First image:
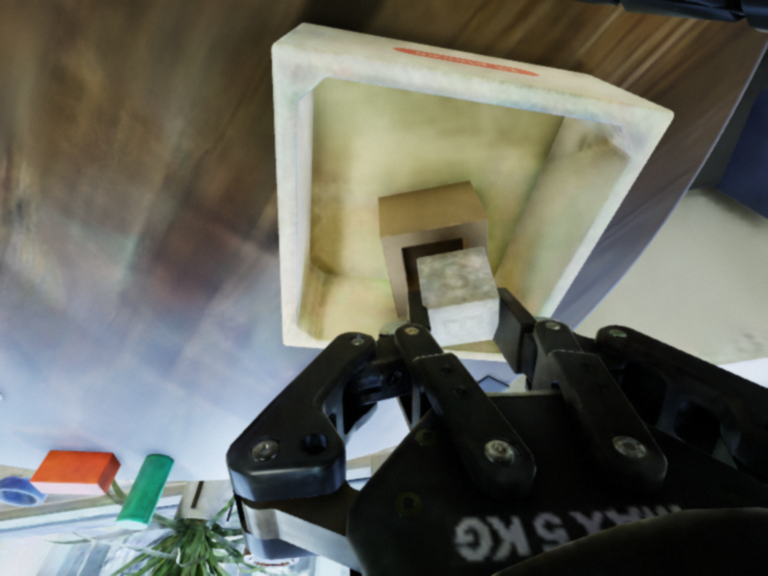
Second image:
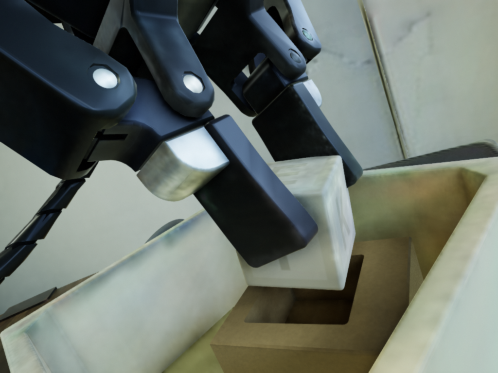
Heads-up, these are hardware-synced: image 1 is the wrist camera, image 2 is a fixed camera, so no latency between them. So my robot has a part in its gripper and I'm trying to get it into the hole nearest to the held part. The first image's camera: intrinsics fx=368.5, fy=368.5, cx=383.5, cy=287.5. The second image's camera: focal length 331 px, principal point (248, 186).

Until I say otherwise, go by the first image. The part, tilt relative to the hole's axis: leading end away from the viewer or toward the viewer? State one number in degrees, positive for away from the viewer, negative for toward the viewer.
-8
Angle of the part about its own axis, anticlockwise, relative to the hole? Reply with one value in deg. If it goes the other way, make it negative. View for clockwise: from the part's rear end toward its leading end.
2
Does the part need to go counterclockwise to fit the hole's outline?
No
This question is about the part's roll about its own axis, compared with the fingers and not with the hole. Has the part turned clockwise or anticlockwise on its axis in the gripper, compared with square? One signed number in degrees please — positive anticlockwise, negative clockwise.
13
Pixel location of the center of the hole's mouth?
(437, 269)
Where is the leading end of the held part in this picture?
(452, 273)
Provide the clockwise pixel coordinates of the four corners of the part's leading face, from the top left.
(416, 257), (483, 244), (484, 288), (425, 298)
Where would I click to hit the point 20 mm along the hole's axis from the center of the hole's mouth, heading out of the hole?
(443, 296)
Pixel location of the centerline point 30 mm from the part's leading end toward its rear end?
(463, 325)
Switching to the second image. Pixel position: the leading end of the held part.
(304, 259)
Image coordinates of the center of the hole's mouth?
(306, 286)
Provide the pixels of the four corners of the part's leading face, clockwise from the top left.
(275, 236), (356, 234), (344, 292), (245, 287)
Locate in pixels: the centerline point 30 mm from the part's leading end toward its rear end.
(283, 174)
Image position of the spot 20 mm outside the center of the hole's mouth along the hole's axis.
(285, 231)
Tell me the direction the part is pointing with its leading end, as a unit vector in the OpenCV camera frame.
[0.25, 0.91, 0.32]
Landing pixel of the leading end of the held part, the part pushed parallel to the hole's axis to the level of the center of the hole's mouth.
(309, 274)
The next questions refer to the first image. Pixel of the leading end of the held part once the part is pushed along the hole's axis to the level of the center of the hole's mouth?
(449, 266)
